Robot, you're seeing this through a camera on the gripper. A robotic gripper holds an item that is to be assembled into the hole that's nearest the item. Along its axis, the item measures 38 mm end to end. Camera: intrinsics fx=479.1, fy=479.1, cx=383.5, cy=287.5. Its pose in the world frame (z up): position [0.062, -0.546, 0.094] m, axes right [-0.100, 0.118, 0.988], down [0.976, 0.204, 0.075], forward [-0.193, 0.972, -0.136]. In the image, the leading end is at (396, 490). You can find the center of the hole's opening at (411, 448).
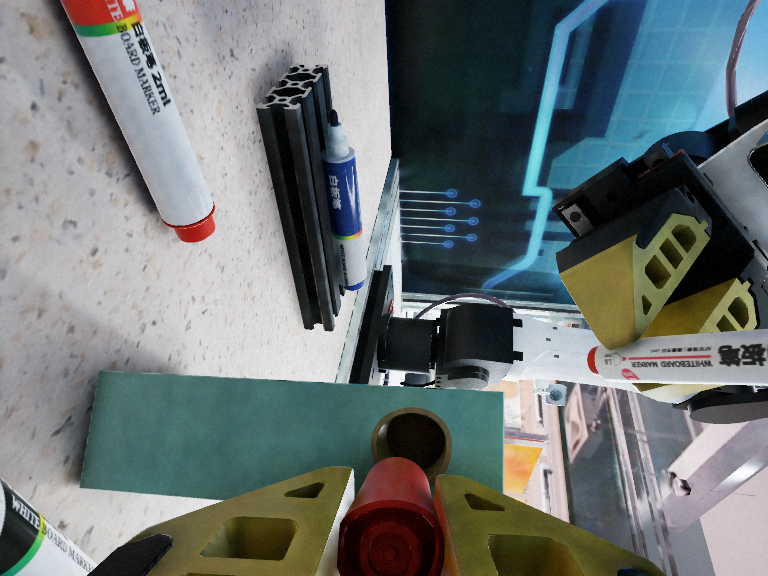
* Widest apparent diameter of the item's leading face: 70 px
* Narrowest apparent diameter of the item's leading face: 66 px
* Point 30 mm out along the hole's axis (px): (401, 467)
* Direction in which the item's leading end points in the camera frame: [0.05, 0.15, 0.99]
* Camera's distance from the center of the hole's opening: 12.4 cm
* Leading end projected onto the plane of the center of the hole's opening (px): (398, 486)
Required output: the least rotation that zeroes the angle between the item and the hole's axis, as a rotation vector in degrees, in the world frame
[4, 0, -3]
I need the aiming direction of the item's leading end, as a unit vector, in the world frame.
[-0.05, 1.00, -0.07]
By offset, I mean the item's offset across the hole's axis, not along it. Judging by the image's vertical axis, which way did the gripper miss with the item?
Down
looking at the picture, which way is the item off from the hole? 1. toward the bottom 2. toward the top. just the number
1
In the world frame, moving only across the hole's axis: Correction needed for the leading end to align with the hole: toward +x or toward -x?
-x
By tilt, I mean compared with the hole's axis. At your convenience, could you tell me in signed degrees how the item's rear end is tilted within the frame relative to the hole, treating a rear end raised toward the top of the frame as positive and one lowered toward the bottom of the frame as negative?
-3°
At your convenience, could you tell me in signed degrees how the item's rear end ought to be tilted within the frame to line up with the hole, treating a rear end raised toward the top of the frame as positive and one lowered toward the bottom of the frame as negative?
+3°
